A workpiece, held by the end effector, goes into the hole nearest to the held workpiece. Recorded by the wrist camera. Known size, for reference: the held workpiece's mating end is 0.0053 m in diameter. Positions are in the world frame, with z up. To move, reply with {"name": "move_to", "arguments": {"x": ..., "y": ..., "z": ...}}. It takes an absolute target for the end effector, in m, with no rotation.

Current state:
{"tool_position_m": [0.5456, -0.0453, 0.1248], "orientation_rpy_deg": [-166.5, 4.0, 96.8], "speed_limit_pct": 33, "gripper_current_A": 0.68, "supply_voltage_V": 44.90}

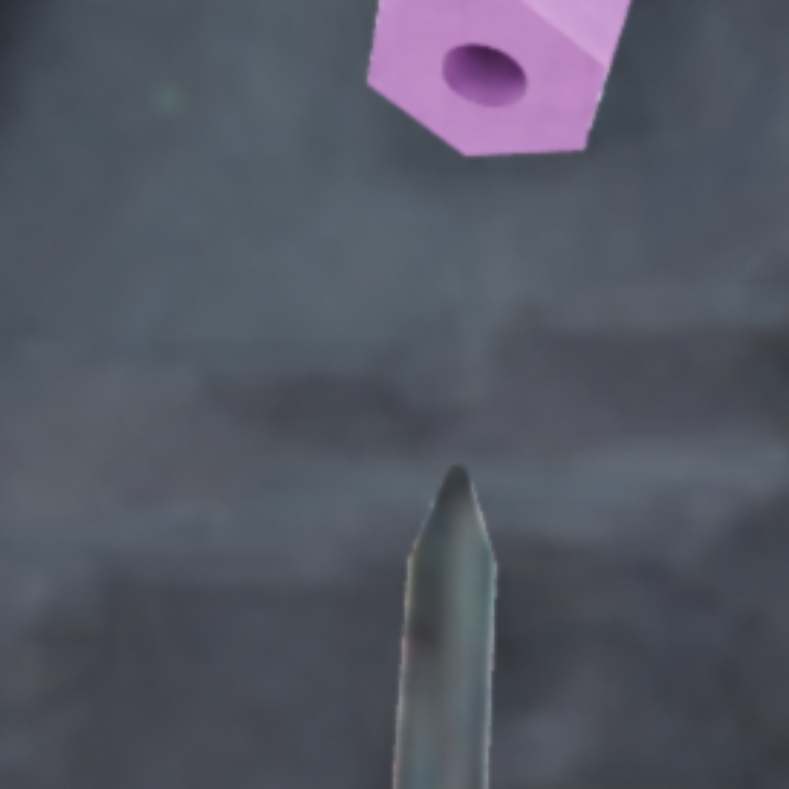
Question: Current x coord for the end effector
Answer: 0.5456
